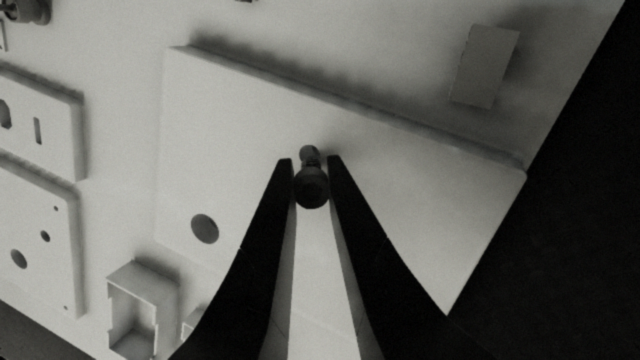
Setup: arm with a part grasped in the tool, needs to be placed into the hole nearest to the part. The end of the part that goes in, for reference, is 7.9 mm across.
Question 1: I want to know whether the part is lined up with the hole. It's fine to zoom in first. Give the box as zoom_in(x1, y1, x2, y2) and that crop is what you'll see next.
zoom_in(230, 100, 350, 220)
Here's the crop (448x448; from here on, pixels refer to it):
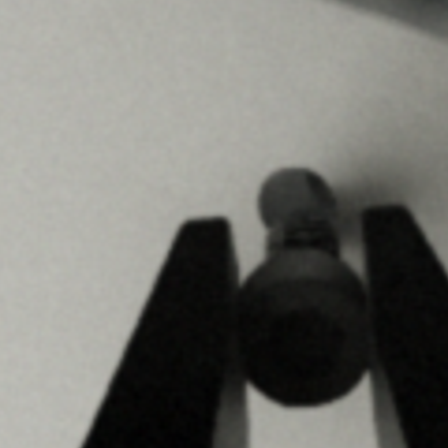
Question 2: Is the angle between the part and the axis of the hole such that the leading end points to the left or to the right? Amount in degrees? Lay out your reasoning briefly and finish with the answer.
Leading end at (301, 244)
20 mm back along its center line: (303, 310)
If it were straight, that would be at (222, 309)
The difference has a component of 76.0 px to the right
At about 10.06 px/mm, that's 76.0 / 10.06 = 7.6 mm
Its back end leans asin(7.6 / 20) = 22° that way, so its leading end points to the left
Final answer: 22° left
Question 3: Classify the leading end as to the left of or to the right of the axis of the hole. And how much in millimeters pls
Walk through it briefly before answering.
Leading end at (301, 244), hole at (296, 207)
Gap along the axis ≈ 3.5 mm
Pushed straight in, it lands at (313, 235)
Its miss has a component of 16.4 px to the right
Scale that way ≈ 8.63 px/mm
Offset = 16.4 / 8.63 = 1.9 mm
Final answer: 1.9 mm right
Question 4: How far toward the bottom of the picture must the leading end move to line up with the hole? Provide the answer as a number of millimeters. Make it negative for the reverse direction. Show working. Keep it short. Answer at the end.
Leading end at (301, 244), hole at (296, 207)
Gap along the axis ≈ 3.5 mm
Pushed straight in, it lands at (313, 235)
Its miss has a component of 25.8 px toward the bottom of the picture
Scale that way ≈ 8.79 px/mm
Offset = 25.8 / 8.79 = 2.9 mm
Final answer: -2.9
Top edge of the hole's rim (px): (296, 167)
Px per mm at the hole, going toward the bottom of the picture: 8.8
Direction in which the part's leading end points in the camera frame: [-0.03, -0.34, 0.94]
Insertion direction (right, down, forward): [0.35, -0.34, 0.87]
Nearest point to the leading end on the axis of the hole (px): (284, 216)
